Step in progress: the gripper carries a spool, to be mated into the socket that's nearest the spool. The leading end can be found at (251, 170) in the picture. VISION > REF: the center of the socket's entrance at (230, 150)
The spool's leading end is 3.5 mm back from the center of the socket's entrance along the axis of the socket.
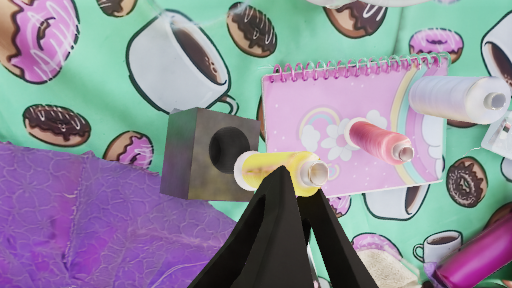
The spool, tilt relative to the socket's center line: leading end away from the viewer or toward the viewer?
away
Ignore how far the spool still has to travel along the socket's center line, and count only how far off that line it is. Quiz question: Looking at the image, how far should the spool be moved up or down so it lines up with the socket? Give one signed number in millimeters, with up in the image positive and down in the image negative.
+11.5 mm
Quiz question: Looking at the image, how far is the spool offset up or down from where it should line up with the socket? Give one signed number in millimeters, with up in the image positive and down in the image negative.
-11.5 mm
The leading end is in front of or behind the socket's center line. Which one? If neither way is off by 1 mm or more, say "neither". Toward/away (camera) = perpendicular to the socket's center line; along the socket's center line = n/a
behind
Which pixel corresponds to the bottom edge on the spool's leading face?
(251, 190)
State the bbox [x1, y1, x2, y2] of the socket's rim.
[208, 126, 250, 174]
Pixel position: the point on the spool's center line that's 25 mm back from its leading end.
(273, 171)
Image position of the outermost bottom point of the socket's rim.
(230, 174)
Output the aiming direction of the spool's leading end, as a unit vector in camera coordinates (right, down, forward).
[-0.44, 0.05, 0.90]
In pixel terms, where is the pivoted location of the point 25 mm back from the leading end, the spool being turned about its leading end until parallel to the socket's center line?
(280, 172)
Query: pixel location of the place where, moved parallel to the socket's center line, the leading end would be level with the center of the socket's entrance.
(248, 170)
